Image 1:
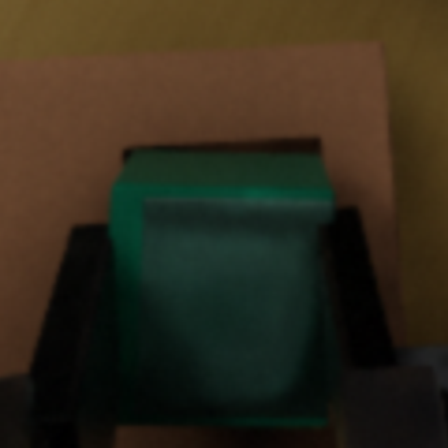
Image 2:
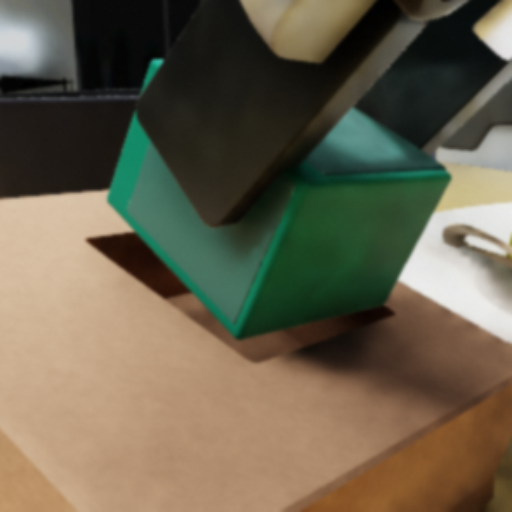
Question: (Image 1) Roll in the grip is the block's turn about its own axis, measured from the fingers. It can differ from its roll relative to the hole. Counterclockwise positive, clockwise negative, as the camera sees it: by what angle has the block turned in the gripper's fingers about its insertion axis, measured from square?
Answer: -6°
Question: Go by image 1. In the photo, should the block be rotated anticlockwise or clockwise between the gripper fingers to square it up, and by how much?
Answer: It should be rotated 6° anticlockwise between the fingers.
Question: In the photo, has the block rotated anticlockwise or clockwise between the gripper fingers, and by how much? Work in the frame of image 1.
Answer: It has rotated 6° clockwise between the fingers.
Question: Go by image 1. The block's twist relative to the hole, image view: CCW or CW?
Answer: CW
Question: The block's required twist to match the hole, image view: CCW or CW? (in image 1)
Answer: CCW
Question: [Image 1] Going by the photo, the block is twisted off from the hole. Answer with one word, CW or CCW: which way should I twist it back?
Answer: CCW
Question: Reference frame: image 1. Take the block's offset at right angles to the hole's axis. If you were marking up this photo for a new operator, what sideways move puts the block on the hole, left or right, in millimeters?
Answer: Right, 1 mm
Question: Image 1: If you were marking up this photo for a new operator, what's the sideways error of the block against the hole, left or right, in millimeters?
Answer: Left, 1 mm
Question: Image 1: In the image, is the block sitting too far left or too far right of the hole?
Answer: Left
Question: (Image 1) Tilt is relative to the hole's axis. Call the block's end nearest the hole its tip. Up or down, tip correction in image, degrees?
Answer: Down 9°
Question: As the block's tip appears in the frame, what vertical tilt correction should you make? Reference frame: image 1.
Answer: Tip tilted down
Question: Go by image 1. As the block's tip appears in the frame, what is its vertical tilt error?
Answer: Tip tilted up
